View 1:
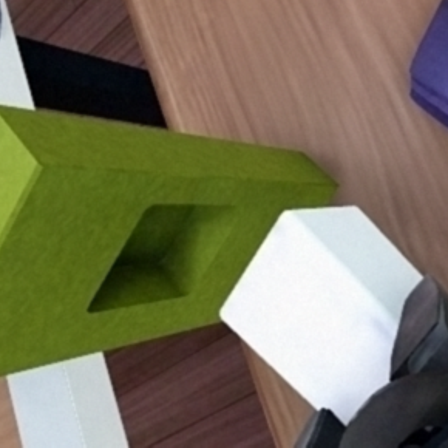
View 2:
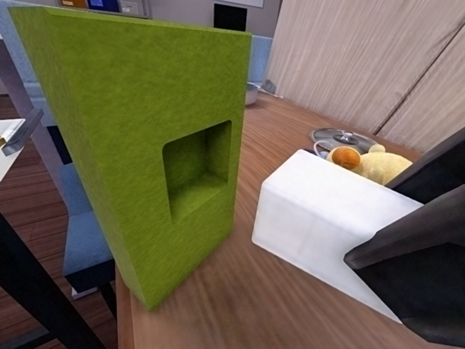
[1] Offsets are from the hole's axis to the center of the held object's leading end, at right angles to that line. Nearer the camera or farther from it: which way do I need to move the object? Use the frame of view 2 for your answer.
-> Nearer the camera.
